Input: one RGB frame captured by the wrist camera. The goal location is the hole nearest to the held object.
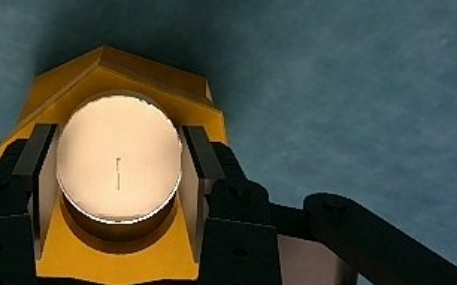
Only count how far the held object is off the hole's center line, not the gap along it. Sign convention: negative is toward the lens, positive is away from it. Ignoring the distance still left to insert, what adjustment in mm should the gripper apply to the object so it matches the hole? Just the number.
17.3
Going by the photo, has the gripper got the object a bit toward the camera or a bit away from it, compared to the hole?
A bit toward the camera, 17.3 mm.
